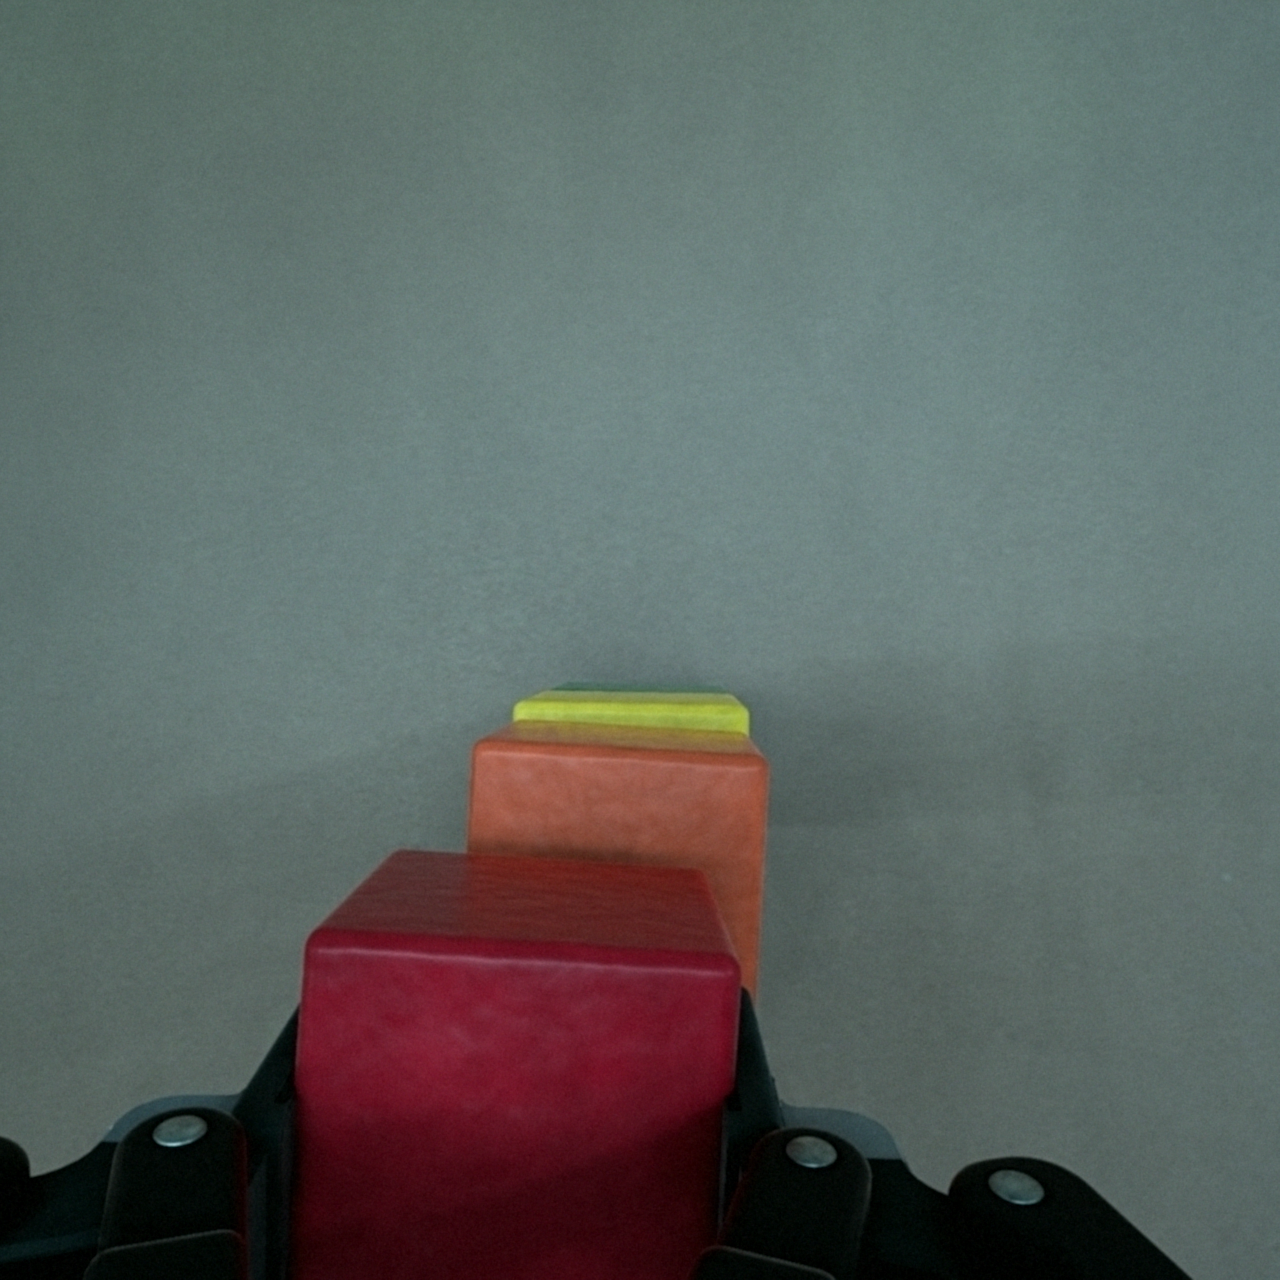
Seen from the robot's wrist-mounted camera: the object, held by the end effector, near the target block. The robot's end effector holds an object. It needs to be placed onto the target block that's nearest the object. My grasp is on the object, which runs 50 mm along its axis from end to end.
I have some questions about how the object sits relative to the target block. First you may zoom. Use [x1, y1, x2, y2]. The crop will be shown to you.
[80, 530, 830, 1280]
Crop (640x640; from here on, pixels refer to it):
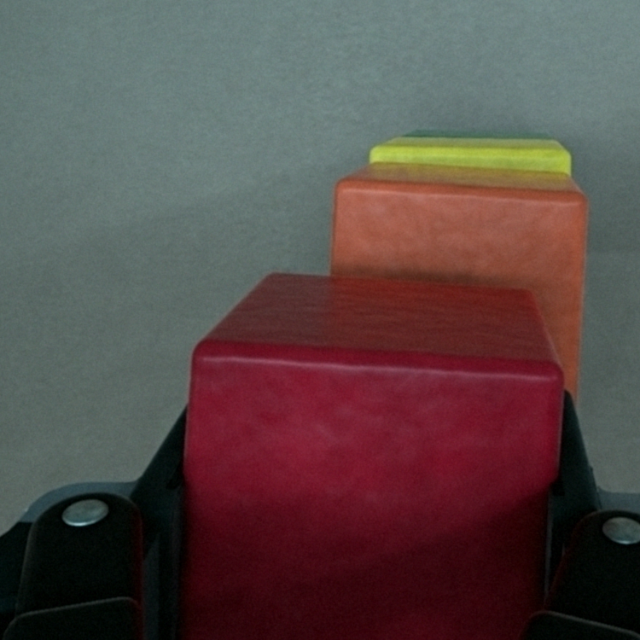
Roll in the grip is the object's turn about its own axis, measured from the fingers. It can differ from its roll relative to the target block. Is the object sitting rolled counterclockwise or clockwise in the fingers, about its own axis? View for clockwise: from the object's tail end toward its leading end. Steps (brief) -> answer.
Across its leading end, its midline runs from (256, 405) to (525, 422)
Square in the fingers, that would run from (255, 409) to (525, 418)
So it's rolled about 2° clockwise
Final answer: Clockwise
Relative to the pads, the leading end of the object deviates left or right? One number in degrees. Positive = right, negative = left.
0
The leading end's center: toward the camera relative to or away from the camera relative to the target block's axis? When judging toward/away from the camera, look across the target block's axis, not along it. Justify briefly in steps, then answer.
Leading end at (391, 414), target block at (453, 316)
Gap along the axis ≈ 15.4 mm
Pushed straight on, it lands at (400, 387)
Its miss has a component of 83.7 px away from the camera
Scale that way ≈ 5.13 px/mm
Offset = 83.7 / 5.13 = 16.3 mm
Final answer: Away
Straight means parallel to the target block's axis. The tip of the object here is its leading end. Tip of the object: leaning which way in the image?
Left
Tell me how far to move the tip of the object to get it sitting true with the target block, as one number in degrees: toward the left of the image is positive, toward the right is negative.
-3°
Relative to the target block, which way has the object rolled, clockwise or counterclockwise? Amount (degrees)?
Clockwise, 1 degree
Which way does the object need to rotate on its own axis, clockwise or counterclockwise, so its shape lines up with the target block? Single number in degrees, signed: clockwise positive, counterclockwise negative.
-1
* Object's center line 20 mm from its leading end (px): (382, 456)
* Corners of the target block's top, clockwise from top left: (334, 179), (589, 195), (573, 454), (319, 436)
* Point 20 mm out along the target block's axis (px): (447, 343)
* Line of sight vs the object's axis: 19 degrees
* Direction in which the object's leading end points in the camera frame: [-0.02, -0.01, 1.00]
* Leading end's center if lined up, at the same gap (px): (448, 336)
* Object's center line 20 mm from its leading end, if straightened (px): (376, 456)
